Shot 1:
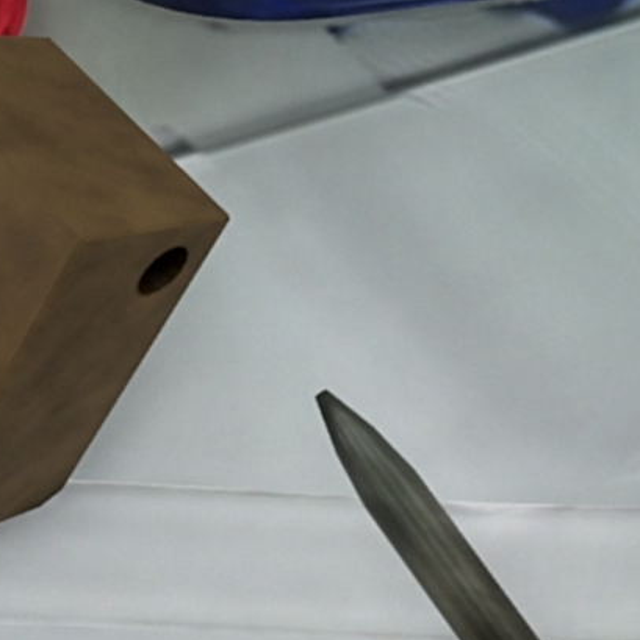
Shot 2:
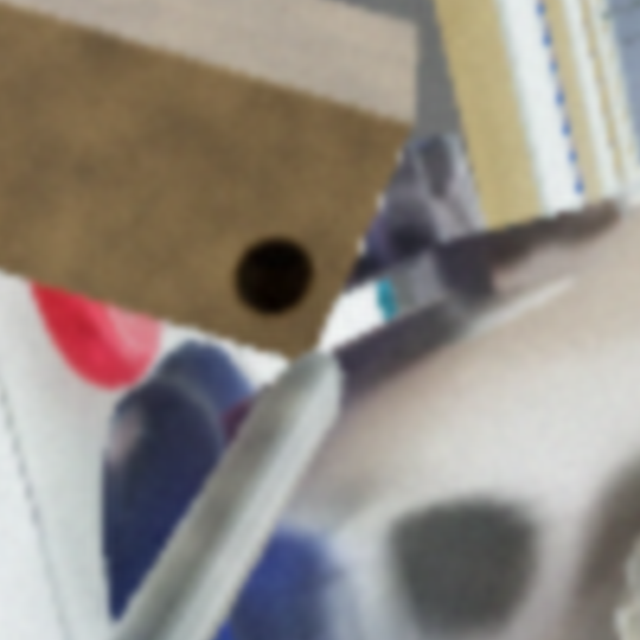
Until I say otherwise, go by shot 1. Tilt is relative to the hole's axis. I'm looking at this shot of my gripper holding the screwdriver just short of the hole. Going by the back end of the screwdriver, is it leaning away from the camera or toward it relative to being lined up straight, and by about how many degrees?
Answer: Away from the camera, 4°
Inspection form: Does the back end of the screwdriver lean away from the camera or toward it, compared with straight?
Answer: The back end leans 4° away from the camera.
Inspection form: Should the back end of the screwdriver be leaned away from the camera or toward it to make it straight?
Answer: The back end should be leaned 4° toward the camera.
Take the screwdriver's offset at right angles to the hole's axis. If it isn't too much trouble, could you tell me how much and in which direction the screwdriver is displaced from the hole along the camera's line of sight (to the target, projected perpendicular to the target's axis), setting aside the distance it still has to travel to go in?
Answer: 4.9 mm toward the camera
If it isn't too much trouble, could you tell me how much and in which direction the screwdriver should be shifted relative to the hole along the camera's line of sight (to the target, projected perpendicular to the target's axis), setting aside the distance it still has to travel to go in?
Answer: 4.9 mm away from the camera
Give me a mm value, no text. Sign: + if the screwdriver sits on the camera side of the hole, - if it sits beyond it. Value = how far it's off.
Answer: 4.9
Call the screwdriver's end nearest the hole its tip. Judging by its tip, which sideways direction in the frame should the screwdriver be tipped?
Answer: Left
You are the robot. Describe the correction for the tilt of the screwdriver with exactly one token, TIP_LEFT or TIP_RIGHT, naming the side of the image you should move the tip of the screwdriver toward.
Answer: TIP_LEFT
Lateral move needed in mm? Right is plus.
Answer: -2.9 mm
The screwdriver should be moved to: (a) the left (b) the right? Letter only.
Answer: a
